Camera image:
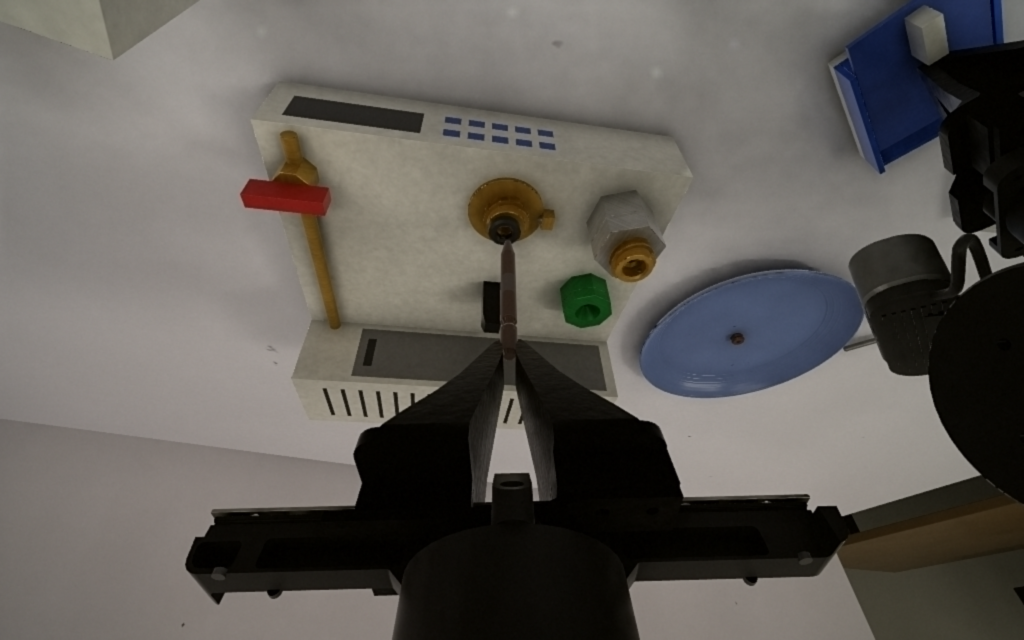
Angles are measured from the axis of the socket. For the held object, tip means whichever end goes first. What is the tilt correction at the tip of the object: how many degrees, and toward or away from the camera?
2° toward the camera
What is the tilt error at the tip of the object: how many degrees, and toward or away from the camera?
2° away from the camera
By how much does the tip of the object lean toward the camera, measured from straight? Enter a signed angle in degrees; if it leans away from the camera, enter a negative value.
-2°
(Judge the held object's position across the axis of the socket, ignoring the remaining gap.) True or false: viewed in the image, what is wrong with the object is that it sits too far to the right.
True
